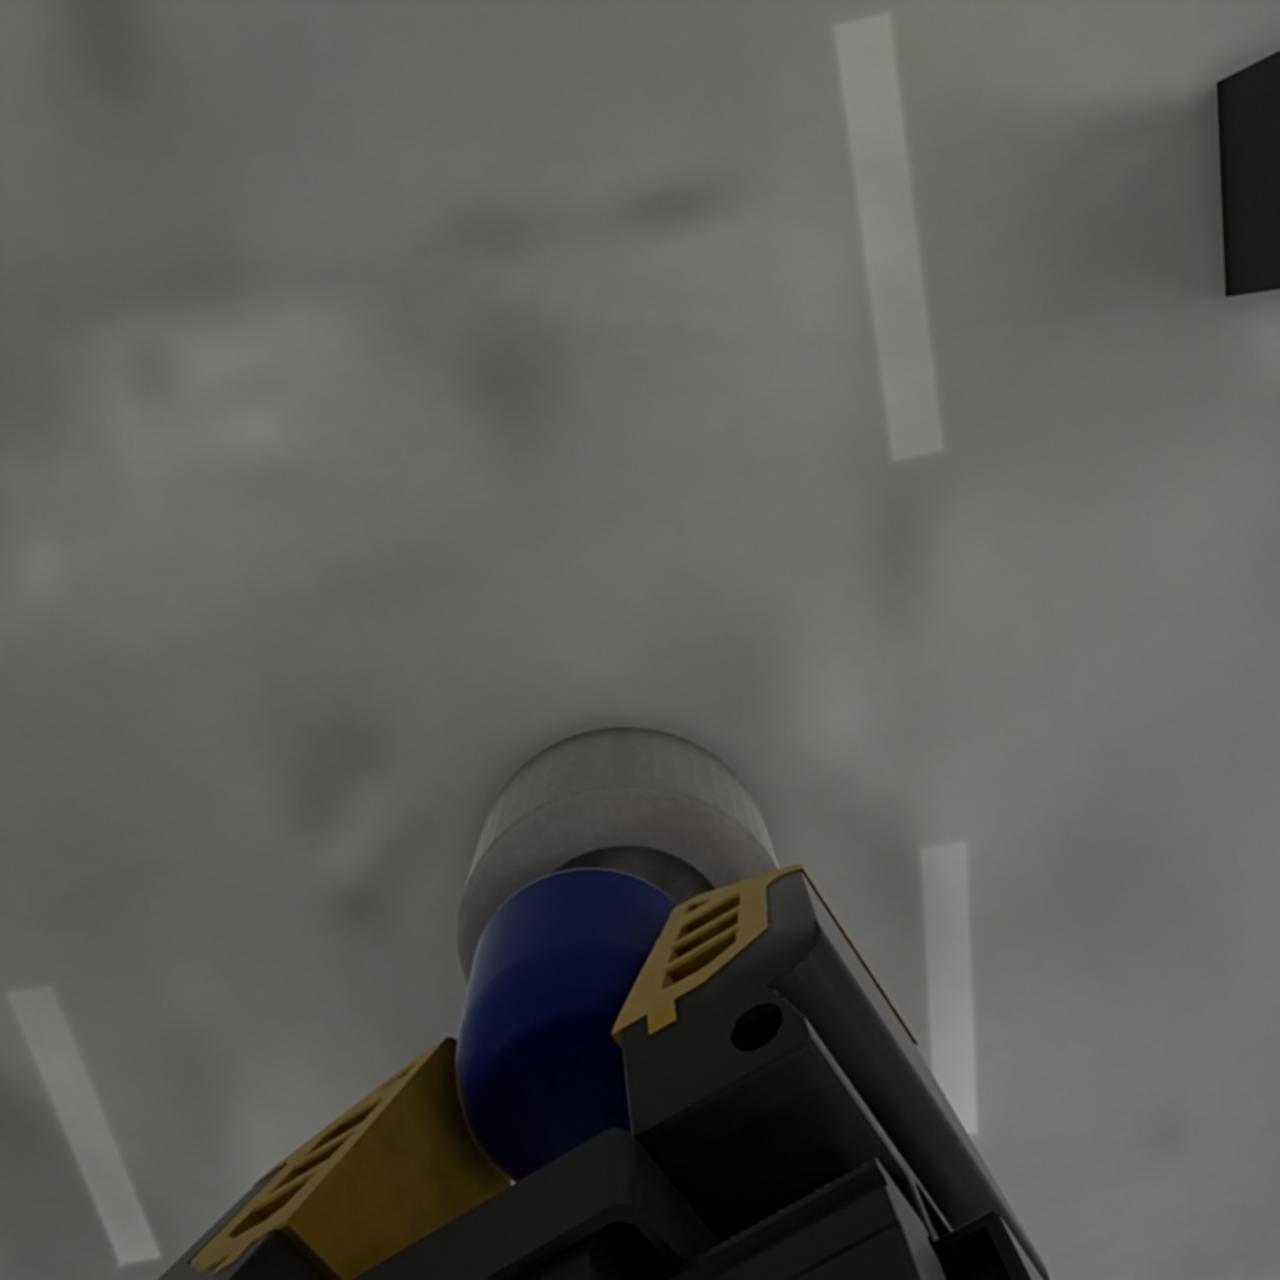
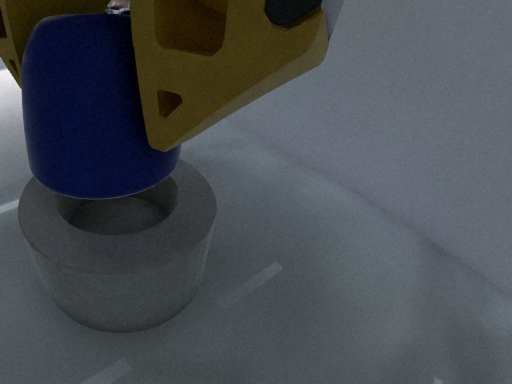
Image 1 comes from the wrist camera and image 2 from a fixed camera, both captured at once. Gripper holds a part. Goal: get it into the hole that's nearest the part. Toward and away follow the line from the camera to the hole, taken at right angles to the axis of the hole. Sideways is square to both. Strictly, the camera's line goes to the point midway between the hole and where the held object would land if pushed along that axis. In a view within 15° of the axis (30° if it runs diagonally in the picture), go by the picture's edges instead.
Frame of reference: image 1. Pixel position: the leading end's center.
x=589, y=965

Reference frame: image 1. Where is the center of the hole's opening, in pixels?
x=625, y=941

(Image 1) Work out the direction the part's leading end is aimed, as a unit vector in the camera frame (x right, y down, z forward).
[-0.05, -0.25, 0.97]

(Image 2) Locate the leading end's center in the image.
x=104, y=157

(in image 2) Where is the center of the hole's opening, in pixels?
x=116, y=189

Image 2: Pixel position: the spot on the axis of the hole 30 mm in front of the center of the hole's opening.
x=118, y=103

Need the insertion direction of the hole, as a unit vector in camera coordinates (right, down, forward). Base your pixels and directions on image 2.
[-0.26, 0.82, 0.52]

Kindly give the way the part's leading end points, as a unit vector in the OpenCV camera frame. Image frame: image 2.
[-0.24, 0.83, 0.50]

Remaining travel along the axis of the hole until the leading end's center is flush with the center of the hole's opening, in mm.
16.7 mm

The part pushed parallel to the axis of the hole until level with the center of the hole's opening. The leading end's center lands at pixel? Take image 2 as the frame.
x=106, y=204

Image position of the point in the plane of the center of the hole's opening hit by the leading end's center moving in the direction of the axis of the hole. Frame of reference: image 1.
x=591, y=919

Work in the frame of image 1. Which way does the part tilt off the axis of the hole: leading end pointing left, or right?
left

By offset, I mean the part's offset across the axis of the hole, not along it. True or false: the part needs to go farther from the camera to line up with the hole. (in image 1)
True

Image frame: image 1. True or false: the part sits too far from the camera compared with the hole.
False

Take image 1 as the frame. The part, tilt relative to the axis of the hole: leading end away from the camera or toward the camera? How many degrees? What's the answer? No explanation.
away, 0.3 degrees

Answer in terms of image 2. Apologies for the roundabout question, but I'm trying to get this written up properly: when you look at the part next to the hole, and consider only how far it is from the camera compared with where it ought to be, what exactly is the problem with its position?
It's too close to the camera

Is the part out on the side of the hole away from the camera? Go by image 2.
No
